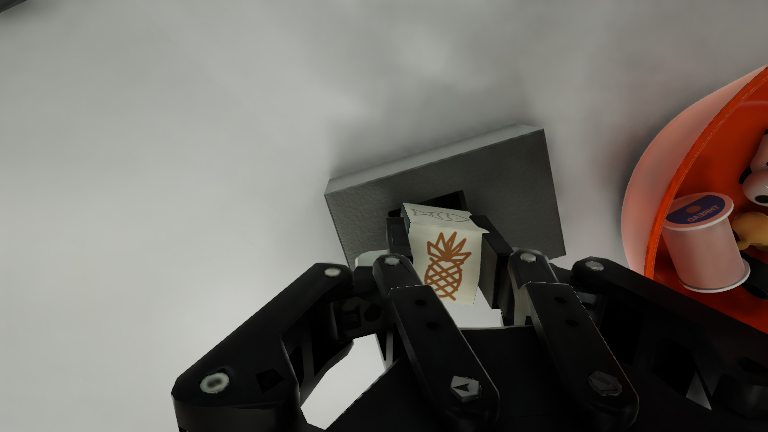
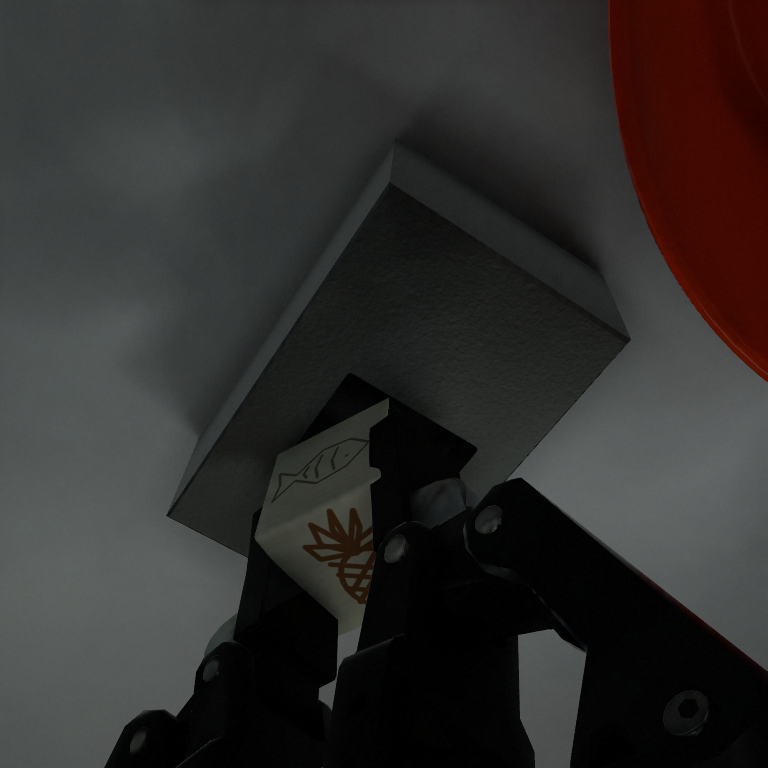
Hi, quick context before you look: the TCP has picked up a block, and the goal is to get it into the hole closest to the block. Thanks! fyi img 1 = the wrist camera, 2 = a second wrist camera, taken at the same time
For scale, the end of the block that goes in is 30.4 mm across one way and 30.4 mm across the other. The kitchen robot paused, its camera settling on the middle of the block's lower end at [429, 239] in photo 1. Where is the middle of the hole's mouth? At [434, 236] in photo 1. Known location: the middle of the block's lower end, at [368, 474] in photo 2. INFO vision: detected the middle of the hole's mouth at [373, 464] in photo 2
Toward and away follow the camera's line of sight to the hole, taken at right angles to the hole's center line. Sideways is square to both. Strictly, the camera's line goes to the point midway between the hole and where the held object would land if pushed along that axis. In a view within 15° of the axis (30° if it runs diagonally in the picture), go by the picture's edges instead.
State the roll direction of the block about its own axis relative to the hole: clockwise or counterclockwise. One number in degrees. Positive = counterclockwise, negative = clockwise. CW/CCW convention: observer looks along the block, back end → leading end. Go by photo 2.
-25

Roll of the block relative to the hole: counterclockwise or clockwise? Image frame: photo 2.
Clockwise

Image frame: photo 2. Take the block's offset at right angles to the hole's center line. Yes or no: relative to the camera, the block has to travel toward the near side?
Yes

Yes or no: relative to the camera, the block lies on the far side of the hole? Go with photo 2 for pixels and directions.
Yes

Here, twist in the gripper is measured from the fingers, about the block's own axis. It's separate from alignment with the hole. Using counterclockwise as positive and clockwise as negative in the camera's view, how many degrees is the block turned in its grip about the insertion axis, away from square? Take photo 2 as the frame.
-8°

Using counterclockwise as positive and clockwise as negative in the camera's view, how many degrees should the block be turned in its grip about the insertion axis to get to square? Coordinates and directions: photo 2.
+8°

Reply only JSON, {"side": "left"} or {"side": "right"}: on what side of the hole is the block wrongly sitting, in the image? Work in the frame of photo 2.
{"side": "left"}

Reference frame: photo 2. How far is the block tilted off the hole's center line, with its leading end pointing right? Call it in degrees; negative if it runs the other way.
1

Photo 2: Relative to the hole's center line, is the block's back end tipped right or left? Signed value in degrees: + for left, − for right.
1
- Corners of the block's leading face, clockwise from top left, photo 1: [401, 202], [469, 211], [456, 274], [391, 266]
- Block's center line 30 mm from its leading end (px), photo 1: [442, 264]
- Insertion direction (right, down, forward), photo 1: [-0.06, -0.28, 0.96]
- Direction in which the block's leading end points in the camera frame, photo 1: [-0.06, -0.26, 0.96]
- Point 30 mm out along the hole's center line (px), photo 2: [364, 549]
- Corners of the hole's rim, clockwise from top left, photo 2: [349, 371], [479, 448], [395, 547], [270, 480]
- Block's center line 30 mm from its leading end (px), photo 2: [357, 559]
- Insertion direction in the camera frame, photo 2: [0.05, -0.48, 0.87]
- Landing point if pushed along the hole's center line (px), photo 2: [368, 472]
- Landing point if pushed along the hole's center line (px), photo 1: [429, 238]
